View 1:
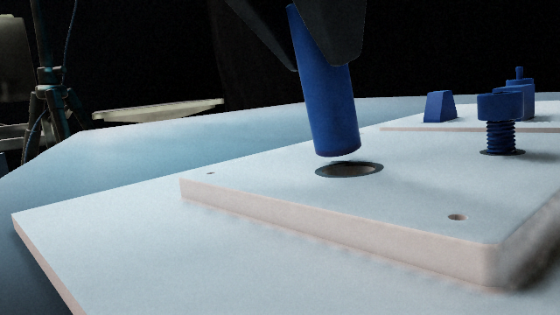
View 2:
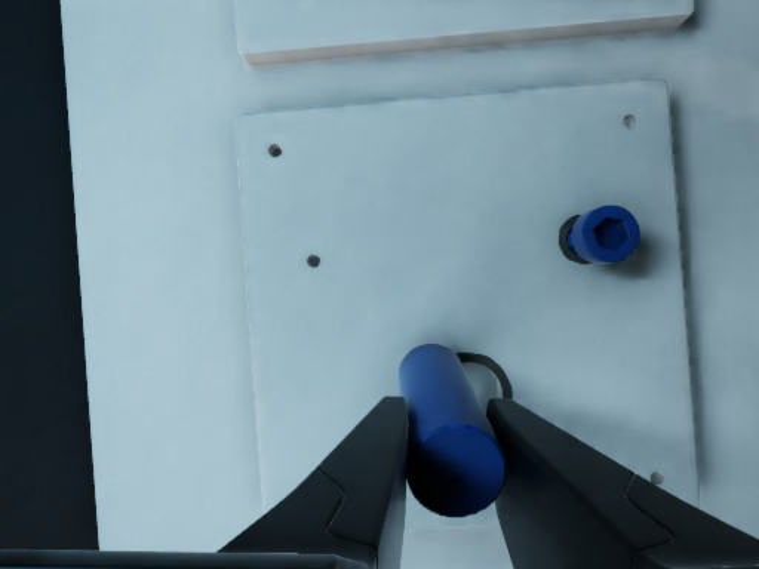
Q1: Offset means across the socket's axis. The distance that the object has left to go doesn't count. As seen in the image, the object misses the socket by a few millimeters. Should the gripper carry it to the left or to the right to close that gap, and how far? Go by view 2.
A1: To the right, 10.0 mm
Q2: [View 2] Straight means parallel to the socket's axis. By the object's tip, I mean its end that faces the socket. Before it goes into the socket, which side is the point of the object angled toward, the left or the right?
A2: It's angled toward the left.
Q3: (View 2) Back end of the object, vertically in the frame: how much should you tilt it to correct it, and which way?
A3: 9°, up
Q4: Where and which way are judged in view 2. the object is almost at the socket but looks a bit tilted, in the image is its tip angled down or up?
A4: its tip is angled up.
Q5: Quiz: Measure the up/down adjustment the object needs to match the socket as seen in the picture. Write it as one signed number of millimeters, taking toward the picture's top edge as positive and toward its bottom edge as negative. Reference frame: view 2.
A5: -6.1 mm
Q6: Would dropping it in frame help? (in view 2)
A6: Yes
